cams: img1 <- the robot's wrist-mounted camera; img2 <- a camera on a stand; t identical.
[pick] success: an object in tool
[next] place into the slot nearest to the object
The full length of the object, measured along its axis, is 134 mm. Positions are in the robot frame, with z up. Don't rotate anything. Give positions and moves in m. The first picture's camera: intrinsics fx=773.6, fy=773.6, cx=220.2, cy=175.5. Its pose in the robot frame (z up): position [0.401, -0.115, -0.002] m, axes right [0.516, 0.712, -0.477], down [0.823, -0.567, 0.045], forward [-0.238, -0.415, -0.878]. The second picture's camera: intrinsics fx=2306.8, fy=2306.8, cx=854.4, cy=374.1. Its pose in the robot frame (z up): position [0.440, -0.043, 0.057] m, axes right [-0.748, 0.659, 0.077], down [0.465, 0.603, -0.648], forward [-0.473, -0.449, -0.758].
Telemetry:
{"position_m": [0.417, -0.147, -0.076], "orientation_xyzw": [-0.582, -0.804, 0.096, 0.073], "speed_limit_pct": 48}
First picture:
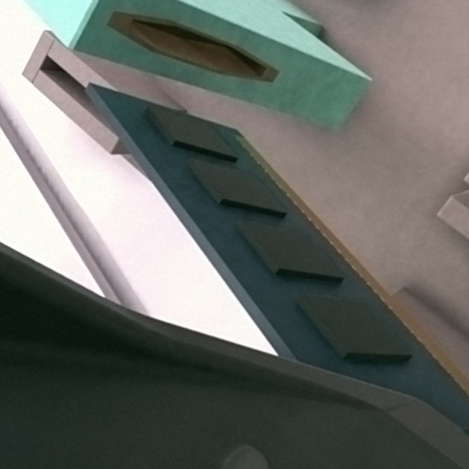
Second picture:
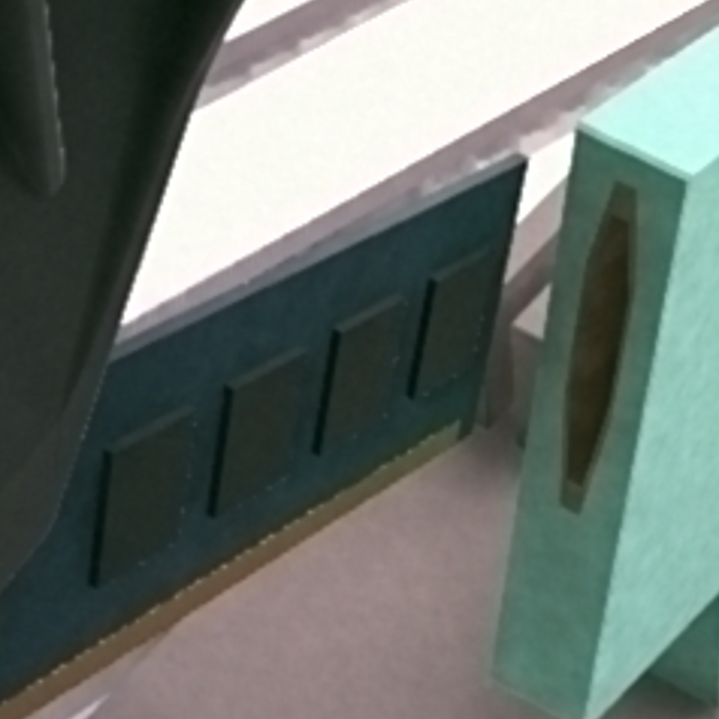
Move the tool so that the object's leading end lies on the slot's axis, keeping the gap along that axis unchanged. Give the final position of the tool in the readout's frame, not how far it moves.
[0.414, -0.137, -0.079]
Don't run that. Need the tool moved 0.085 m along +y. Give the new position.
[0.417, -0.062, -0.076]
